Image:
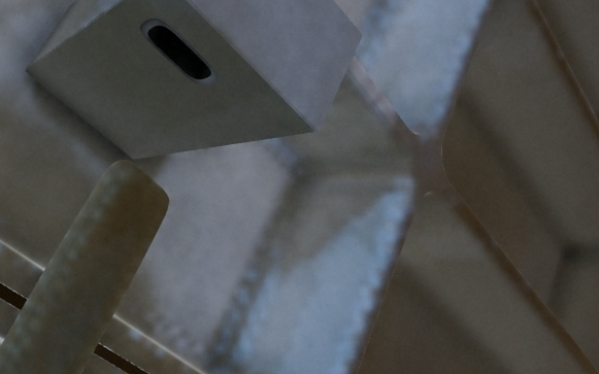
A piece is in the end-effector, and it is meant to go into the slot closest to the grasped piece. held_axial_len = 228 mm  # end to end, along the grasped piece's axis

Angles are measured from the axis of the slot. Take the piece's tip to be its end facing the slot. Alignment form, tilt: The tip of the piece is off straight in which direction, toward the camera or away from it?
The tip is off straight by 5.5° away from the camera.

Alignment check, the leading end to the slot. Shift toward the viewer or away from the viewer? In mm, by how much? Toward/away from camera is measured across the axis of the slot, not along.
Away, 7 mm

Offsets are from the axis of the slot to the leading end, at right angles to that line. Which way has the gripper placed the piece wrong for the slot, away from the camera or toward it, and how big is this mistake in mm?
Toward the camera, 7 mm.

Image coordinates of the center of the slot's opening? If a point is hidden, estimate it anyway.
(179, 53)

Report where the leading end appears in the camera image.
(145, 176)

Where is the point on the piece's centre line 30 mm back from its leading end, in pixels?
(65, 316)

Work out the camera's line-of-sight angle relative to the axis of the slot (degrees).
56.5 degrees

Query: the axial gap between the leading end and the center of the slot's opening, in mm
31 mm

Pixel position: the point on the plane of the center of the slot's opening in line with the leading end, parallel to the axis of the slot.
(215, 53)

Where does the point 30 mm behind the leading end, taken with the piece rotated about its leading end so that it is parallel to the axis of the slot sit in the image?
(65, 318)

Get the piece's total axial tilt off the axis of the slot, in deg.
5.5 degrees
